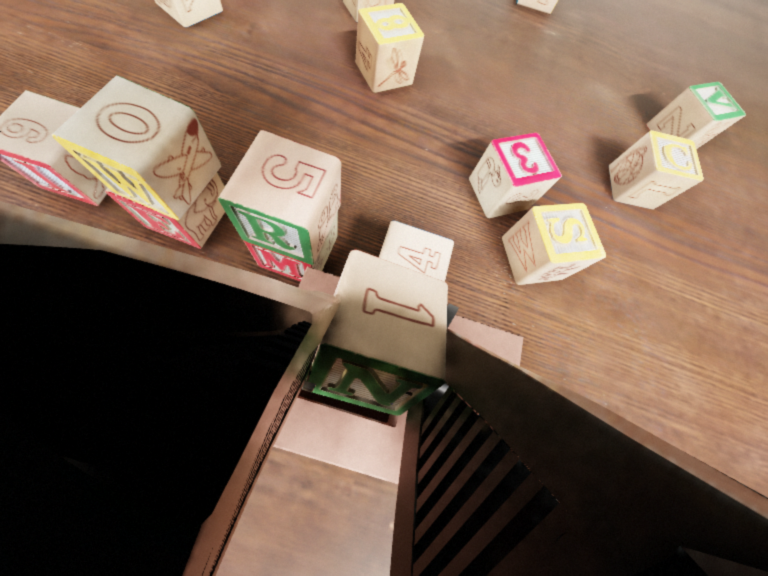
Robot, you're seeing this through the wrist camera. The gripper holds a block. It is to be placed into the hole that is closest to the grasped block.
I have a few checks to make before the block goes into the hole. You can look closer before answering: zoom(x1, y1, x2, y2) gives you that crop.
zoom(230, 240, 470, 480)
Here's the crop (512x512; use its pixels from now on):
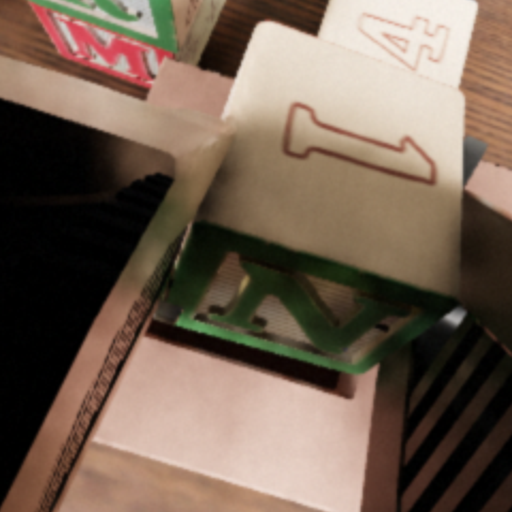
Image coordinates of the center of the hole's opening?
(278, 251)
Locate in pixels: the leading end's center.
(281, 249)
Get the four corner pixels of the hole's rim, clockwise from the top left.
(211, 117), (408, 181), (353, 401), (130, 332)
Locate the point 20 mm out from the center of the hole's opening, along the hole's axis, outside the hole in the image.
(289, 235)
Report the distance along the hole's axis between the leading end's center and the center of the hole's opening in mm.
Unclear when looking along the axis: about 4 to 16 mm. A side view would settle it.
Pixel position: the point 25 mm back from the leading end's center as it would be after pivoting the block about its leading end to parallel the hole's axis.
(298, 224)
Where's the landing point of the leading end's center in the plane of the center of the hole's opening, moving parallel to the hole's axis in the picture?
(277, 255)
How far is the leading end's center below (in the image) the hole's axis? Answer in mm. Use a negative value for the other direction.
0.6
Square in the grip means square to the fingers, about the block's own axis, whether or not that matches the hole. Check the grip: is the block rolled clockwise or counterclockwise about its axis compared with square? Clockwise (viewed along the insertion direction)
counterclockwise
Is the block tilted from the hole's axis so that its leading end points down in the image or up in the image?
down
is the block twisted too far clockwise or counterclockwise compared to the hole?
counterclockwise
